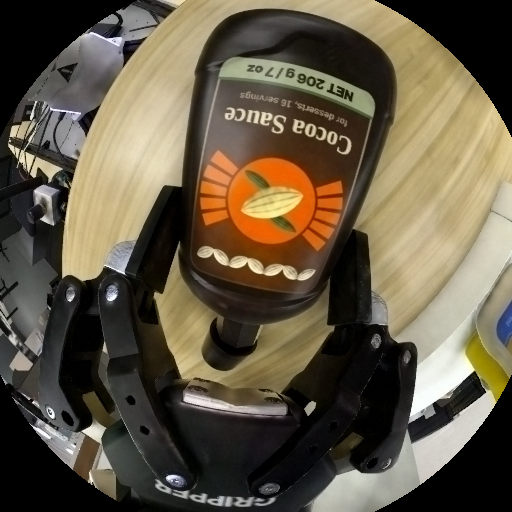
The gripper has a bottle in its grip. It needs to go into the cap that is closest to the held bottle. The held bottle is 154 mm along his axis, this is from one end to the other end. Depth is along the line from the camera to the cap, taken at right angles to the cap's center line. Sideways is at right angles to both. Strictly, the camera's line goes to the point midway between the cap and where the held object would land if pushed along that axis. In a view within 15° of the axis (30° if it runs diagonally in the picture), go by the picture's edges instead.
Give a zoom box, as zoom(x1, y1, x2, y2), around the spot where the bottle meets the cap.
zoom(130, 200, 340, 410)
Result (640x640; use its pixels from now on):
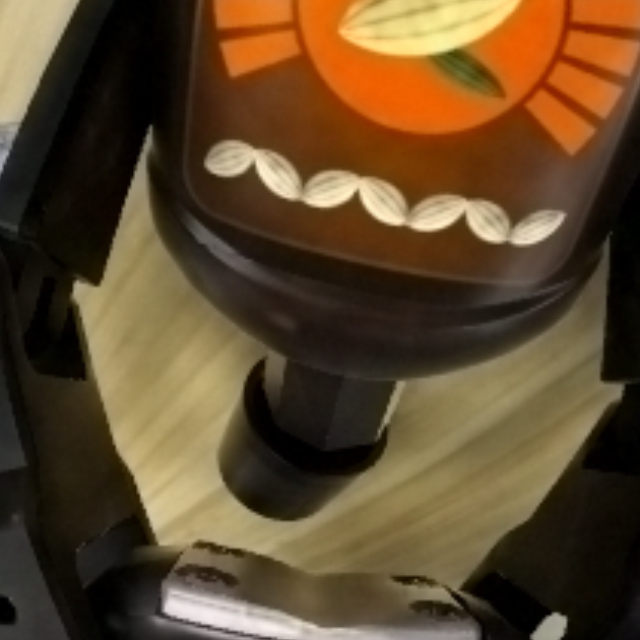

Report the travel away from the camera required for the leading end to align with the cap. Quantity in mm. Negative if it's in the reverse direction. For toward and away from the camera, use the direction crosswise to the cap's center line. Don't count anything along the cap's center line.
-0.2

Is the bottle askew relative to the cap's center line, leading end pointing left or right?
right
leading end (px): (329, 397)
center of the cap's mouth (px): (319, 408)
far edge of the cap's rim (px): (347, 370)
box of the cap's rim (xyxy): [253, 355, 380, 468]
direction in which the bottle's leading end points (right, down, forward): [-0.21, 0.86, 0.46]
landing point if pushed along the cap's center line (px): (321, 409)
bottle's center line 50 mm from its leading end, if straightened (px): (465, 204)
